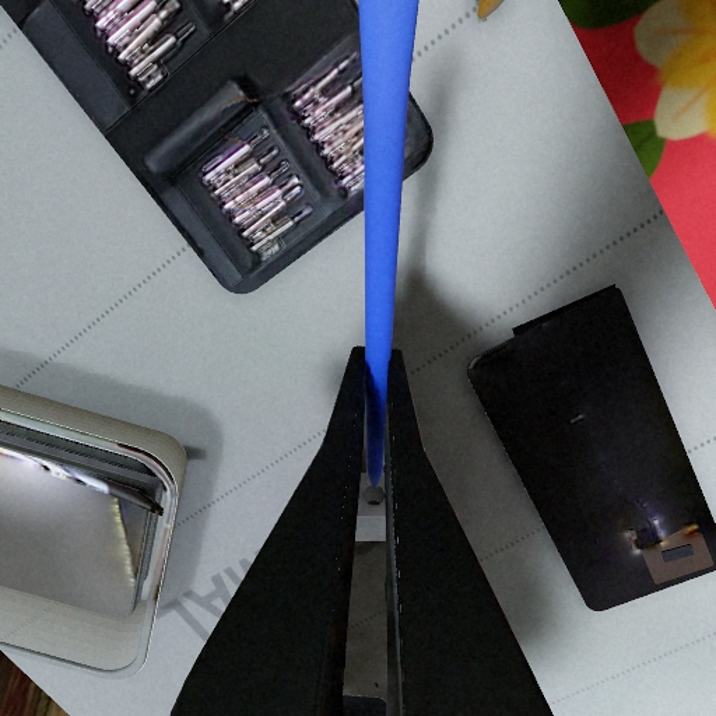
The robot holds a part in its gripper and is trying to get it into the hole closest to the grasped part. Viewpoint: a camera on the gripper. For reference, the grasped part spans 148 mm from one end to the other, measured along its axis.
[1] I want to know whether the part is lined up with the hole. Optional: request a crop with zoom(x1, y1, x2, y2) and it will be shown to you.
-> zoom(270, 420, 410, 560)
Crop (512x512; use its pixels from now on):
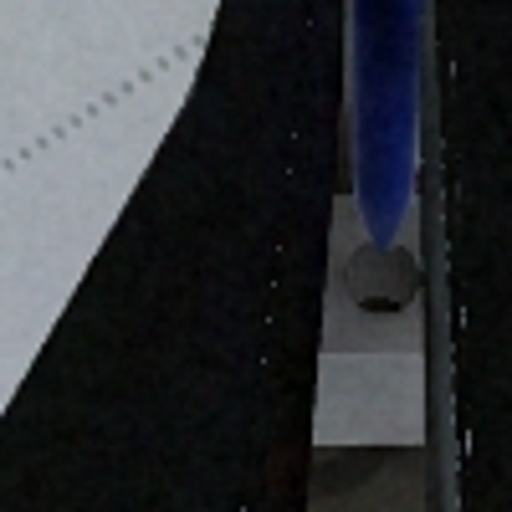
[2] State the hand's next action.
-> It's lined up and straight, so slide it straight in.
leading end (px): (382, 244)
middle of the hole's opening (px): (381, 276)
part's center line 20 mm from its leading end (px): (384, 156)
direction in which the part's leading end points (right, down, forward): [0.02, 0.65, 0.76]
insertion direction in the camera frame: [0.01, 0.66, 0.75]
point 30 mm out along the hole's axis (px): (388, 146)
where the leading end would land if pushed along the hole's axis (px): (380, 274)
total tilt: 1 degree
